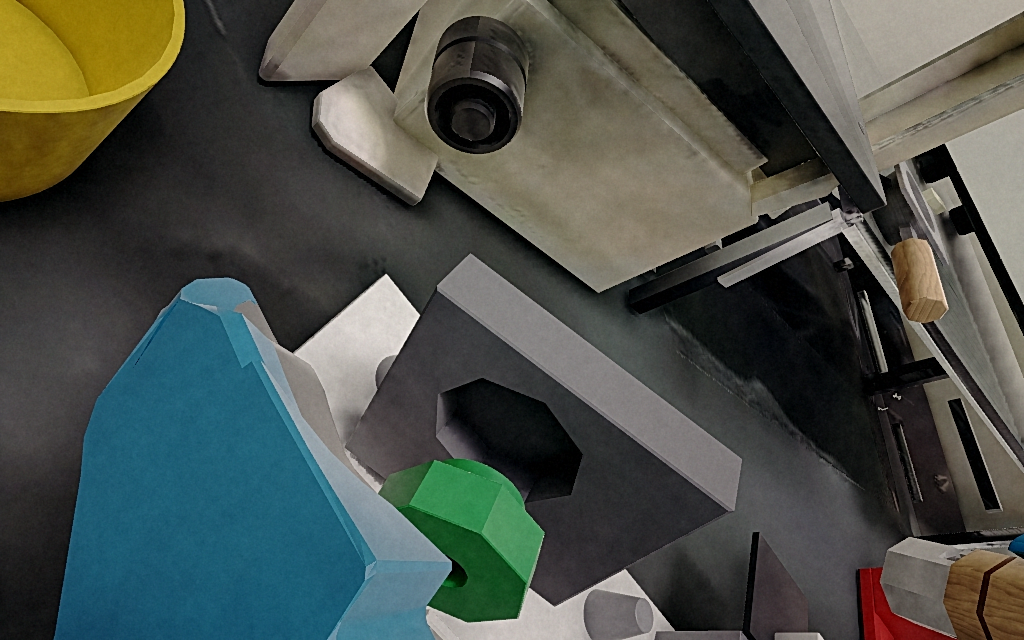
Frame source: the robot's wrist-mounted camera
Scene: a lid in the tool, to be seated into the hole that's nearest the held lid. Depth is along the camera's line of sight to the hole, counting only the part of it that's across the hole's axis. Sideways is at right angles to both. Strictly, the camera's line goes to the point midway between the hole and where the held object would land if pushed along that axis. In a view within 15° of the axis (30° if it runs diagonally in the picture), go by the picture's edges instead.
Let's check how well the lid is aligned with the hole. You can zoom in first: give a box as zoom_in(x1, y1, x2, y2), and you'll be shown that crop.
zoom_in(350, 330, 660, 640)
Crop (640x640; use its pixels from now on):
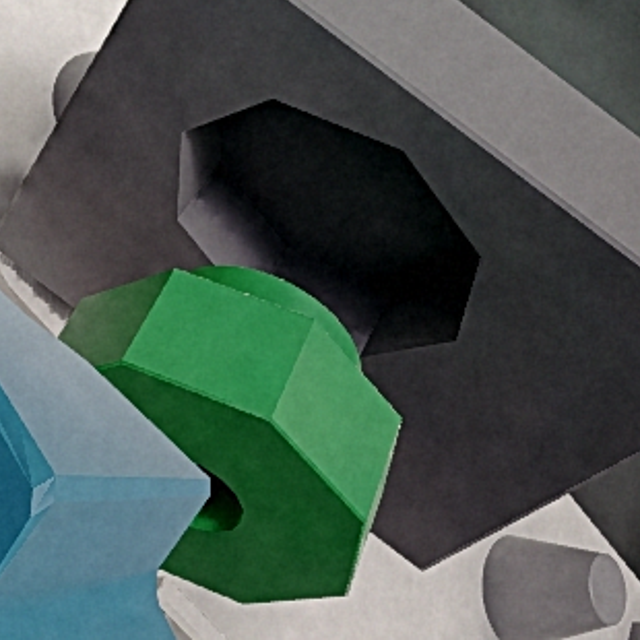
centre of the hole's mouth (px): [318, 236]
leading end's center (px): [260, 340]
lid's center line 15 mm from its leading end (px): [214, 436]
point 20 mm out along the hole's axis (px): [256, 341]
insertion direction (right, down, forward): [0.40, -0.53, 0.75]
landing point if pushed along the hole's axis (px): [322, 236]
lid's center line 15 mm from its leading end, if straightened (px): [205, 432]
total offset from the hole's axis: 1 mm
